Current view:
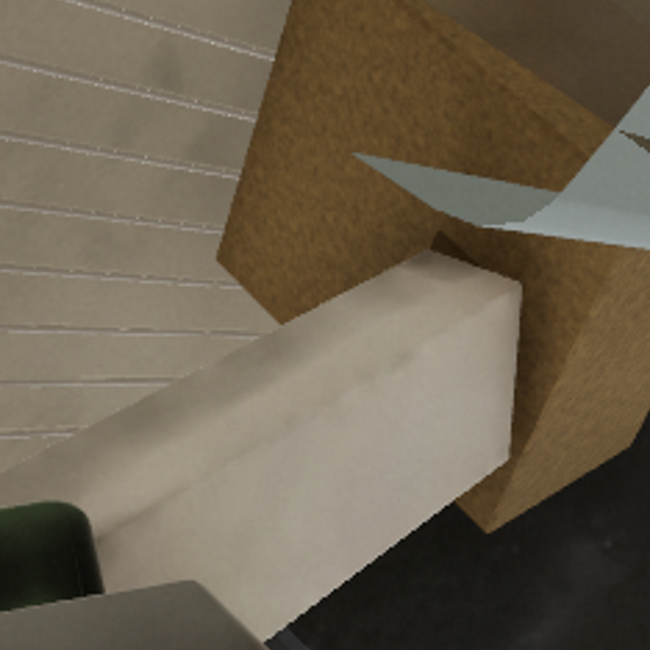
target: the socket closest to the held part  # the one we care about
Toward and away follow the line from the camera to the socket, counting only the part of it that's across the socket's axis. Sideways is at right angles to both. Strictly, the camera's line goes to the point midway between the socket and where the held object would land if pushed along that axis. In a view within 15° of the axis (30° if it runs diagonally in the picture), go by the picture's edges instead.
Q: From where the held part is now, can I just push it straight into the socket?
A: Not yet. Swing the held part's rear end 4° up in the image and 6° farther from the camera, pivoting on its leading end. Twist it 20° clockwise, as seen from its rear end. Shift the held part 2.6 mm up in the image and 5.9 mm farther from the camera. Then push it straight in.
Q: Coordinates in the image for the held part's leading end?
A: (469, 353)
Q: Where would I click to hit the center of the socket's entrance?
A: (449, 342)
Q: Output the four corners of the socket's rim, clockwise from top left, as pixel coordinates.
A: (438, 227), (524, 306), (460, 452), (381, 373)
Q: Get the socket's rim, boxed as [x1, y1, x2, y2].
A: [381, 227, 524, 452]
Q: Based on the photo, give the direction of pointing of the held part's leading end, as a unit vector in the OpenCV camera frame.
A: [0.52, -0.27, 0.81]
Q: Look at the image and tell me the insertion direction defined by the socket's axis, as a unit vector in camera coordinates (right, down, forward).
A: [0.62, -0.24, 0.74]
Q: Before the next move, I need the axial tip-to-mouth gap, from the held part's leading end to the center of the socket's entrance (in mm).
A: 2.8 mm
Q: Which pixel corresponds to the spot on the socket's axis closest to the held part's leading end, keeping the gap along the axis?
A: (434, 348)
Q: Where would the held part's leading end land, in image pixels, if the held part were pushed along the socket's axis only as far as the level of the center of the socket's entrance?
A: (484, 346)
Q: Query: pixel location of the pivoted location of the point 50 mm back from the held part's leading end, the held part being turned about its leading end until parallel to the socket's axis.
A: (154, 507)
